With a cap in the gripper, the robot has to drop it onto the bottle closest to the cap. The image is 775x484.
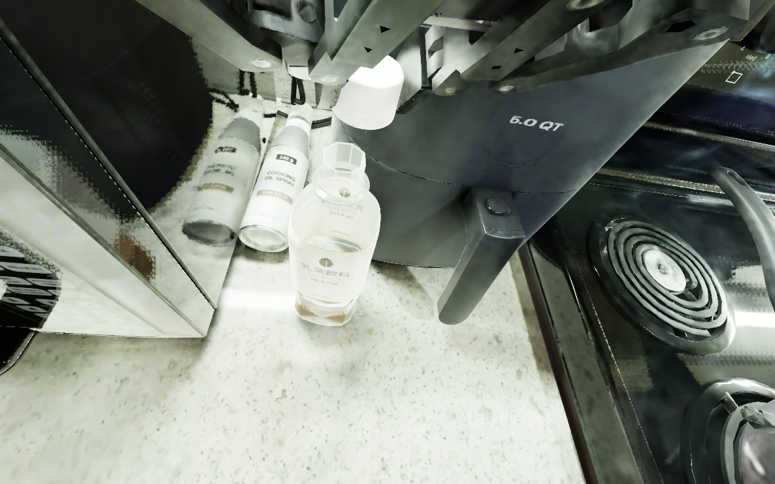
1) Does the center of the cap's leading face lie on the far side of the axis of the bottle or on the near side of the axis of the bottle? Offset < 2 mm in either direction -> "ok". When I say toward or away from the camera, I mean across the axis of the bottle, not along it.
ok
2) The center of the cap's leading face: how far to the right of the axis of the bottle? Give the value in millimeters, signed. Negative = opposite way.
5
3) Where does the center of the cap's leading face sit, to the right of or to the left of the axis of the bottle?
Right
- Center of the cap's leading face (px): (362, 107)
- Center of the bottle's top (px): (344, 157)
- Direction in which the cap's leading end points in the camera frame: [-0.23, 0.54, 0.81]
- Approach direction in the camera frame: [-0.21, 0.55, 0.81]
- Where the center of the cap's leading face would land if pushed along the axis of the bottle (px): (354, 157)
